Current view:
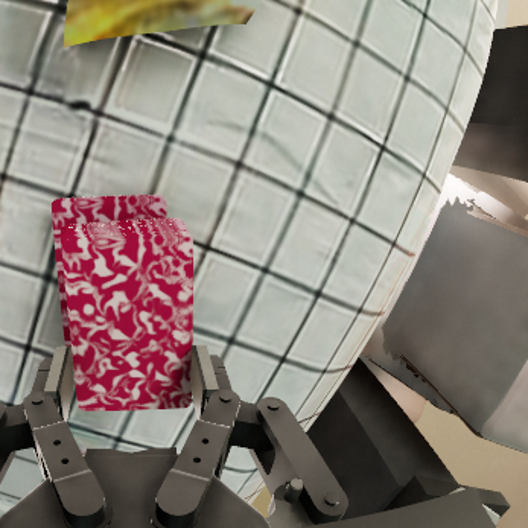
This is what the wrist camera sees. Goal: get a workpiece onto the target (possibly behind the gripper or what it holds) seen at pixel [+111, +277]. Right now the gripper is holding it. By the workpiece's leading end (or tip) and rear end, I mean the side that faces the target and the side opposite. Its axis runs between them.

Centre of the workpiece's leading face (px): (128,312)
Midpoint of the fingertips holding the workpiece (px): (131,364)
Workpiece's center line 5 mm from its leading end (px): (128,315)
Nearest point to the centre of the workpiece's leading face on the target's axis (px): (107,297)
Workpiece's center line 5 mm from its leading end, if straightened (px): (127,316)
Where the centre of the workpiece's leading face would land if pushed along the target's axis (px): (129,291)
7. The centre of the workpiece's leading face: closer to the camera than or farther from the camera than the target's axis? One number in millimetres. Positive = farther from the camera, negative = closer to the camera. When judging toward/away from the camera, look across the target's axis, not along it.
6.9
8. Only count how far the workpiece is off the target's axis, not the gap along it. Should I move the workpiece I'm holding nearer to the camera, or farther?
I should move it nearer.
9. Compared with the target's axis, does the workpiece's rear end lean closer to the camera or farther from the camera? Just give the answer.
Closer
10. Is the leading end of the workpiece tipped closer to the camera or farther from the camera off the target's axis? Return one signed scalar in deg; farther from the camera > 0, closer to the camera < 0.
7.3
